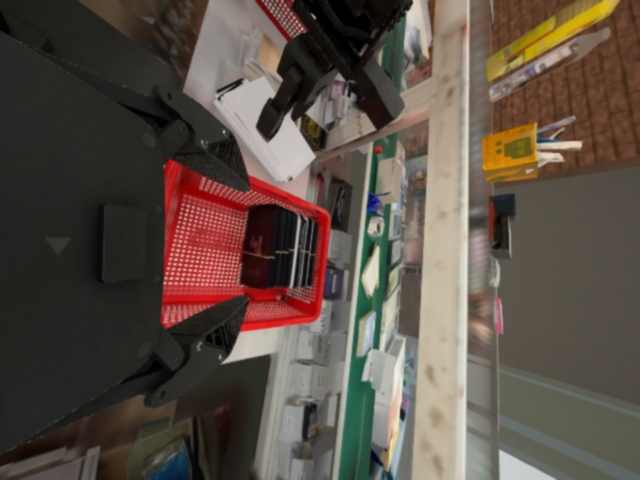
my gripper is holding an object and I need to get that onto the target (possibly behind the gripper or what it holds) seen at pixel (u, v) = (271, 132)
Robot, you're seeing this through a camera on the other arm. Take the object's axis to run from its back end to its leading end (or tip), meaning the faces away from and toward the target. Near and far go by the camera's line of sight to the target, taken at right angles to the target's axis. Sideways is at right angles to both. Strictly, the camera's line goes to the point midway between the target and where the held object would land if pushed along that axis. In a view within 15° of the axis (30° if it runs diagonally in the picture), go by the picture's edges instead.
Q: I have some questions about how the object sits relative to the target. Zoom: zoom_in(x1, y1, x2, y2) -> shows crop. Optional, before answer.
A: zoom_in(170, 40, 360, 230)
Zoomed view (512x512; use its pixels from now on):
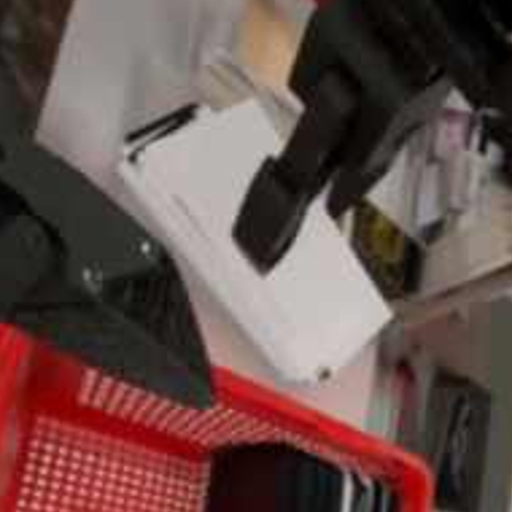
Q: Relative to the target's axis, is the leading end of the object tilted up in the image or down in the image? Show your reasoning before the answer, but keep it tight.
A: Leading end at (295, 243)
10 mm back along its center line: (301, 237)
If it were straight, that would be at (302, 237)
The difference has a component of 0.9 px up in the image
At about 1.57 px/mm, that's 0.9 / 1.57 = 0.6 mm
Its back end leans asin(0.6 / 10) = 3° that way, so its leading end points down in the image
=> Down
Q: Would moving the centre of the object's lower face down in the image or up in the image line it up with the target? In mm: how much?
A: Up, 5.7 mm
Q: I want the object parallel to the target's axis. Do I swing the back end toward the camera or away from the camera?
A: Away
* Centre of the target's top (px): (272, 248)
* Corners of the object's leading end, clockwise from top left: (163, 144), (253, 97), (392, 316), (333, 375)
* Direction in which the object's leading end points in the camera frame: [-0.65, 0.02, 0.76]
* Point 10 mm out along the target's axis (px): (279, 243)
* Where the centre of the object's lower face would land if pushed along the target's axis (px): (280, 253)
